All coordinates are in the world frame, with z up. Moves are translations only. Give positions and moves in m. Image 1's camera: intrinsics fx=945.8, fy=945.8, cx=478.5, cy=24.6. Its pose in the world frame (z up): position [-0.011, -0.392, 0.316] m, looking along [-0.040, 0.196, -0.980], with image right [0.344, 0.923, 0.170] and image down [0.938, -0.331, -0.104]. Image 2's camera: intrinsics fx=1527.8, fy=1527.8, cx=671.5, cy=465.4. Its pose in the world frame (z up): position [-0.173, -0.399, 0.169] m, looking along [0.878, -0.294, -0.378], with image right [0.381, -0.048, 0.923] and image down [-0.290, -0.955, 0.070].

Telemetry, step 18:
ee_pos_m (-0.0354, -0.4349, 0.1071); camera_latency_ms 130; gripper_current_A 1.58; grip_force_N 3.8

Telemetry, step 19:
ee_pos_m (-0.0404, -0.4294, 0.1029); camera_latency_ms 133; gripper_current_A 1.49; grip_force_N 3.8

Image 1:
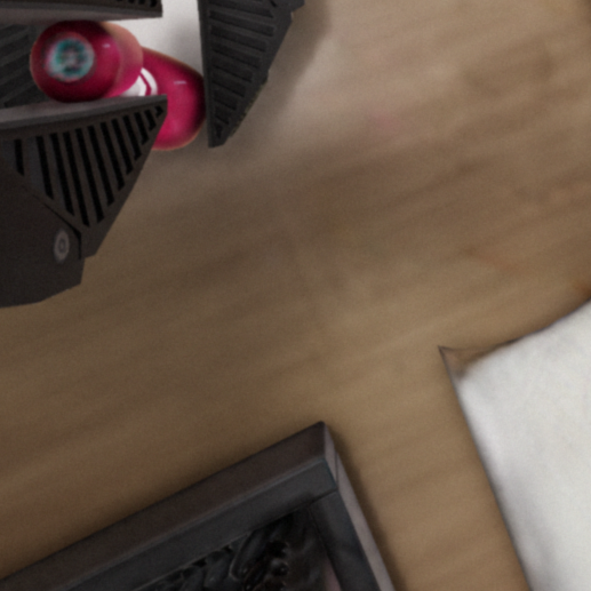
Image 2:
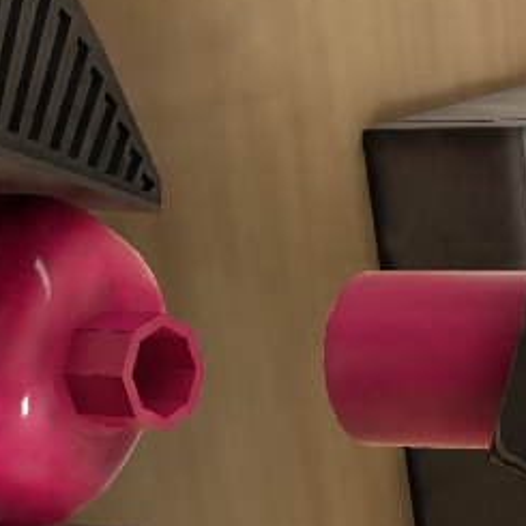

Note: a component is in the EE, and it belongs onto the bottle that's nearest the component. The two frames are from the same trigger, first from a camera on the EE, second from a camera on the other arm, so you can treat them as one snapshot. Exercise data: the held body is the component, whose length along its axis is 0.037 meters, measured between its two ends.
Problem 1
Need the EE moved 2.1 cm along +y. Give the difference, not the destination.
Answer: (0.0000, 0.0210, 0.0000)
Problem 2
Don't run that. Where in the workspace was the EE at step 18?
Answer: (-0.0354, -0.4349, 0.1071)
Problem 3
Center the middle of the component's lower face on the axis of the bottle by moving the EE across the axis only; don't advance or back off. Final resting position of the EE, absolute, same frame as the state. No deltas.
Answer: (-0.0352, -0.4336, 0.1029)
